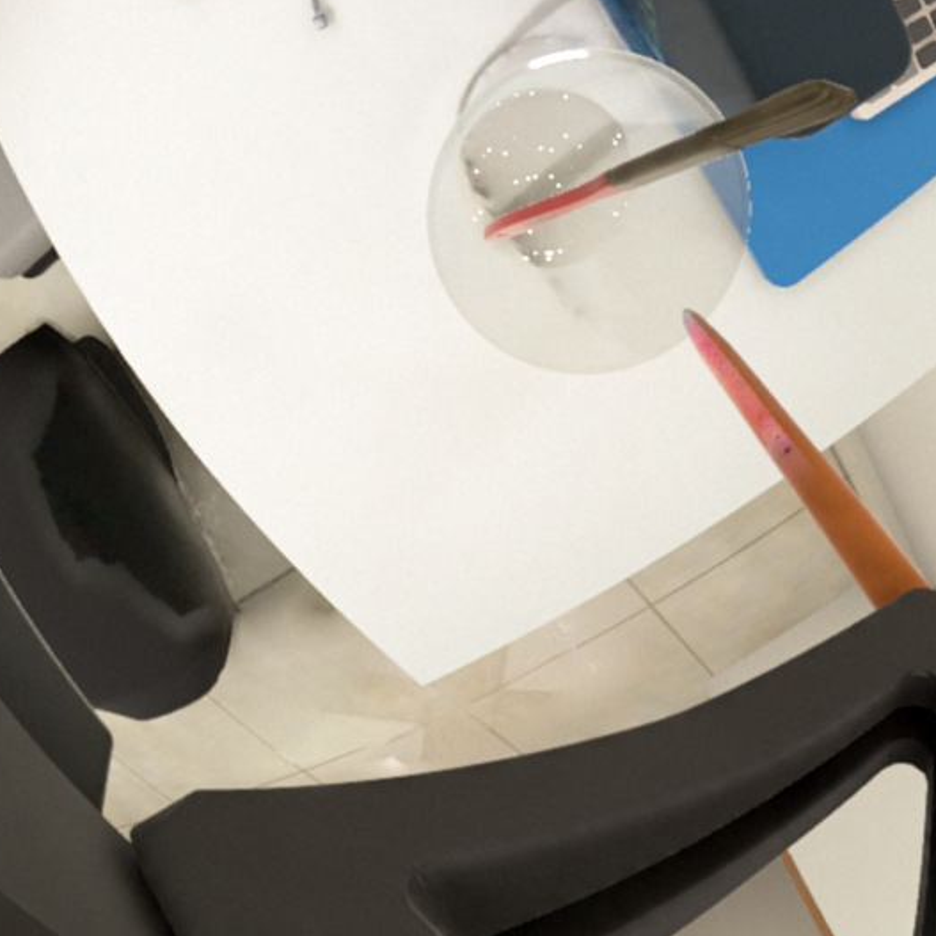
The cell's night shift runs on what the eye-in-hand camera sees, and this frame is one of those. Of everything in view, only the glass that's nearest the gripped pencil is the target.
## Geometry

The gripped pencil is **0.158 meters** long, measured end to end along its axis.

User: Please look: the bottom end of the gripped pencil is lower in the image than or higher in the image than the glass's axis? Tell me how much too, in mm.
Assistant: lower, 25.8 mm
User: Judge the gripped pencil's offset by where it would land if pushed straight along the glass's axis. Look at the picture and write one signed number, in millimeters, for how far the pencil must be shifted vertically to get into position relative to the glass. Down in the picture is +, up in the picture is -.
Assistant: -25.8 mm
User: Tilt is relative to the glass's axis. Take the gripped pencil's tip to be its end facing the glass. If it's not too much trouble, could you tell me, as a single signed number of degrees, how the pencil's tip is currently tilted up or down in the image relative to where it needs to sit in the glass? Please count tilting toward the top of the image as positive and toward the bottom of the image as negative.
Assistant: +3.0°
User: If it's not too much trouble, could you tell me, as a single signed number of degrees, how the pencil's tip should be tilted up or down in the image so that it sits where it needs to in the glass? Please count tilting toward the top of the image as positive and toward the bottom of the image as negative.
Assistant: -3.0°
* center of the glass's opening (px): (596, 217)
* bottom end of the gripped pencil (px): (686, 311)
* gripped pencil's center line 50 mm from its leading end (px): (747, 393)
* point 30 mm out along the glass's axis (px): (623, 237)
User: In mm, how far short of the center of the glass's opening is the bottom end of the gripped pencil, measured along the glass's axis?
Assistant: Unclear from nearly end-on: probably 0 to 4 mm. A look from the side would settle it.
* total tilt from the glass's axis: 4.8°
